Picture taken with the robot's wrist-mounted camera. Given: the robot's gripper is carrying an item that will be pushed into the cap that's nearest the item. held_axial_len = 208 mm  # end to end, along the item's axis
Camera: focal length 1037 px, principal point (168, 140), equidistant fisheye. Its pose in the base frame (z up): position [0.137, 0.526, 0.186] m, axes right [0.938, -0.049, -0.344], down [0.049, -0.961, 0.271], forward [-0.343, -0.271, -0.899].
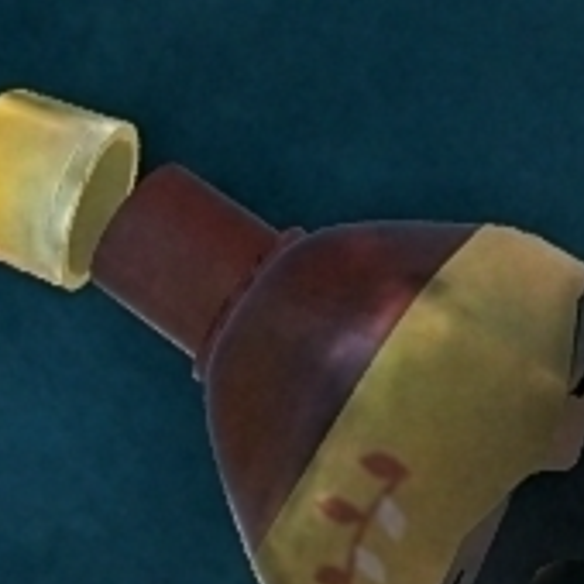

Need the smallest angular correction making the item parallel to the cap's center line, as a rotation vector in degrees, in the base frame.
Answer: [3, 11, 10]
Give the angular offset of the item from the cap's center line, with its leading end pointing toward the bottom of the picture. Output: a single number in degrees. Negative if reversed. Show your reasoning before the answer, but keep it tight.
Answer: Leading end at (137, 224)
50 mm back along its center line: (383, 391)
If it were straight, that would be at (418, 324)
The difference has a component of 73.5 px toward the bottom of the picture
At about 6.23 px/mm, that's 73.5 / 6.23 = 11.8 mm
Its rear end leans asin(11.8 / 50) = 14° that way, so its leading end points toward the top of the picture
Answer: -14
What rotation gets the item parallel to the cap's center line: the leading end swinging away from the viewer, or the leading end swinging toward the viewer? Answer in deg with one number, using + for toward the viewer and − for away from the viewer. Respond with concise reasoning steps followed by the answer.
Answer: If it were straight, the item would be seen about 75° from end-on
It's seen about 70° from end-on
Its rear end leans 75 - 70 = 5° toward the viewer, so its leading end points away from the viewer
Answer: 5
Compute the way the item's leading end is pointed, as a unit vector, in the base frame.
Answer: [-0.88, 0.43, -0.19]
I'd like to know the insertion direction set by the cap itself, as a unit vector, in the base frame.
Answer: [-0.96, 0.28, 0.00]
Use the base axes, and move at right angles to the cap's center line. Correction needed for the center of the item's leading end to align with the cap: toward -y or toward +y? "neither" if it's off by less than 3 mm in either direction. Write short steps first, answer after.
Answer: Move toward the bottom of the picture ≈ -0.6 mm, along [-0.25, -0.86, 0.45]
Move away from the viewer ≈ 3.5 mm, along [-0.13, -0.43, -0.89]
y: -0.6 × -0.86 + 3.5 × -0.43 = -1.0 mm
Answer: neither
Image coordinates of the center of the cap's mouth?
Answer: (101, 207)
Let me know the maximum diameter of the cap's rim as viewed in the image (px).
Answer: 148 px
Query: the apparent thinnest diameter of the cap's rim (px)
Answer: 43 px
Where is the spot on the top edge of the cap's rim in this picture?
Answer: (127, 137)
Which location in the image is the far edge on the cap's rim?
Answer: (120, 214)
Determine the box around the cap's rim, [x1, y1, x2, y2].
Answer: [67, 137, 132, 276]
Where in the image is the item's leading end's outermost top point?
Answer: (177, 162)
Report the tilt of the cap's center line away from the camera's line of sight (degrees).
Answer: 73°
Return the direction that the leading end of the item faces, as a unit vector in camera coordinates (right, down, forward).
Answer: [-0.78, -0.51, 0.36]
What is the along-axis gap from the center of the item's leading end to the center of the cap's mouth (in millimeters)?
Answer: 8.1 mm
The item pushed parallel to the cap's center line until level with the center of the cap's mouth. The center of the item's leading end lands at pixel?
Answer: (94, 208)
